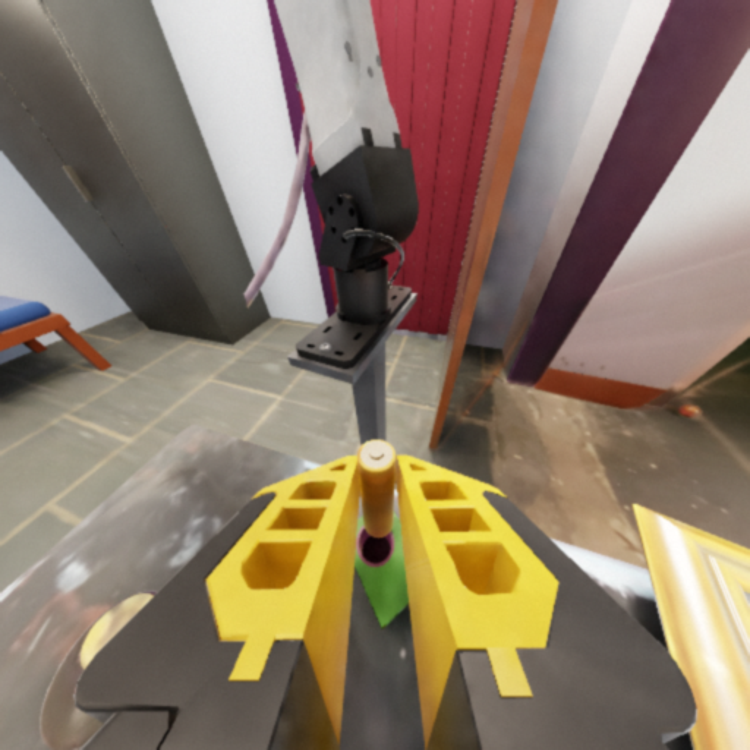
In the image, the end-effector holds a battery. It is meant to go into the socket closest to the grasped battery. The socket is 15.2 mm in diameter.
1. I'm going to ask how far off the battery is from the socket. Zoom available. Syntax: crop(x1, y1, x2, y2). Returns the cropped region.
crop(300, 440, 450, 590)
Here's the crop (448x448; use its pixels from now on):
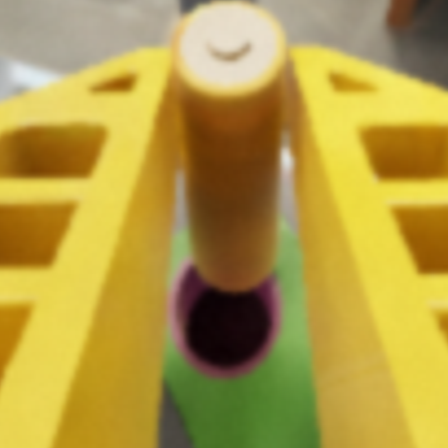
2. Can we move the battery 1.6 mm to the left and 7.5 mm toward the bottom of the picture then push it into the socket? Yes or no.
No. Tilt the battery's tail end 10° toward the bottom of the picture, pivoting on its lower end. Then make that move, and guide it straight in.
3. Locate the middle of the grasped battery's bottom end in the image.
(234, 244)
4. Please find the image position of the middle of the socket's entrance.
(225, 304)
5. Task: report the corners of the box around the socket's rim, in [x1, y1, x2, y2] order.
[175, 248, 274, 367]
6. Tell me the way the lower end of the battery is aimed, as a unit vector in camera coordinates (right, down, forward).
[0.02, 0.85, 0.53]
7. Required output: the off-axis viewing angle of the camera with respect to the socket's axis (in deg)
12°
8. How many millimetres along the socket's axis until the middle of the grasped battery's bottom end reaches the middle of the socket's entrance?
Unclear from nearly end-on: probably 0 to 13 mm. A look from the side would settle it.
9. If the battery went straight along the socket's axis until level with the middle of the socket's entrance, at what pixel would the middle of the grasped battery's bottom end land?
(234, 247)
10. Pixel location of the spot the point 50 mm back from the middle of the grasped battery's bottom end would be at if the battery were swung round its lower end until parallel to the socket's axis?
(222, 106)
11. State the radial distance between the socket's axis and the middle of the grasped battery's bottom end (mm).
7.7 mm
